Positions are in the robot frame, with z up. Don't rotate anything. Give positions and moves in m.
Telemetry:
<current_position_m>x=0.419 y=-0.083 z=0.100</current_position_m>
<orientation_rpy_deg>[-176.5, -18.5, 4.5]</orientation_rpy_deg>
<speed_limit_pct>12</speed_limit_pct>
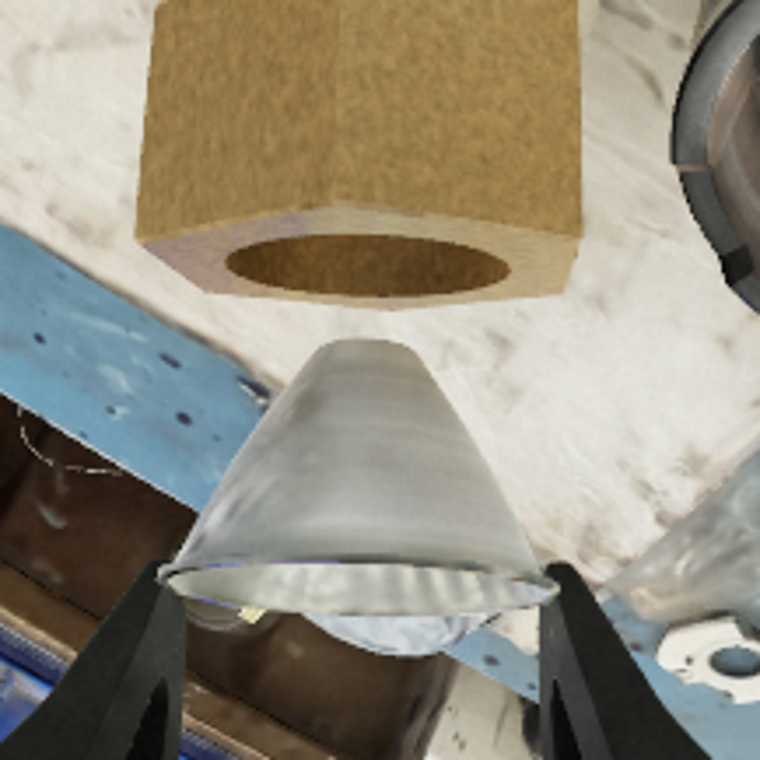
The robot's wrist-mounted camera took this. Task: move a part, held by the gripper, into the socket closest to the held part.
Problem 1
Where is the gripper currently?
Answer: x=0.419 y=-0.083 z=0.100
